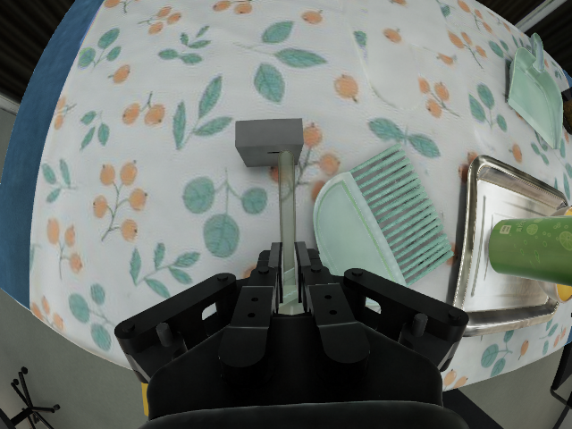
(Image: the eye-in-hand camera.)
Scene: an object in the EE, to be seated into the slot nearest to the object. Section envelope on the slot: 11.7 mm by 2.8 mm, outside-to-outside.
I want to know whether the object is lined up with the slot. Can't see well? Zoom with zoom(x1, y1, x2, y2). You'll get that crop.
zoom(220, 120, 320, 220)
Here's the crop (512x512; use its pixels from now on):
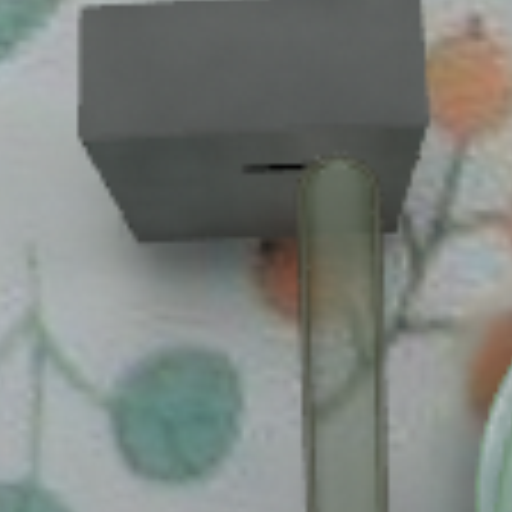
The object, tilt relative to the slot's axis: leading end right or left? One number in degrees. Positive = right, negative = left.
0.7
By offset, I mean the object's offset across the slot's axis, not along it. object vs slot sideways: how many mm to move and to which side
6.4 mm, left
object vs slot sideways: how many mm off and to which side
6.4 mm, right
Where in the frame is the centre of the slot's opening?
(287, 167)
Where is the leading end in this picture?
(337, 155)
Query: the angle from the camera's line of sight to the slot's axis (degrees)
73.3°
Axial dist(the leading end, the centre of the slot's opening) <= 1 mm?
yes
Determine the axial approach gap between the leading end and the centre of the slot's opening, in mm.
0.0 mm
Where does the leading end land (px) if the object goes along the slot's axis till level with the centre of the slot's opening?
(337, 155)
